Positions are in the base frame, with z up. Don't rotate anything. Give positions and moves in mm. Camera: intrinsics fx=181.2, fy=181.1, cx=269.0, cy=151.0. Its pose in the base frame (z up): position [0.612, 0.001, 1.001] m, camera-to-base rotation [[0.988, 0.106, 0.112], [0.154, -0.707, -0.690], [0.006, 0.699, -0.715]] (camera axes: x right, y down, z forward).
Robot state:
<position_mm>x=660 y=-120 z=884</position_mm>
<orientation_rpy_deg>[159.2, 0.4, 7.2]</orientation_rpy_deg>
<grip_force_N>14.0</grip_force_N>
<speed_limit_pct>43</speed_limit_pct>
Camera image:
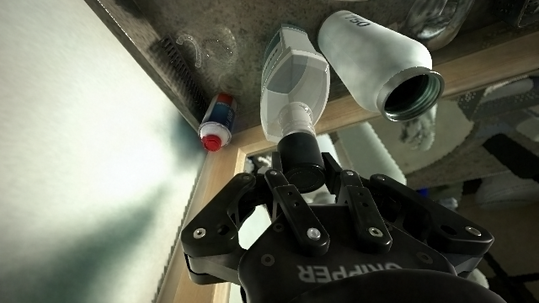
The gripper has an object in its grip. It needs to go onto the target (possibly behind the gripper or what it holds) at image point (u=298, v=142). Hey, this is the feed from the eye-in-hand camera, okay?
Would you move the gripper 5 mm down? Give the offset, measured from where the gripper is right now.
x=0 y=0 z=-5
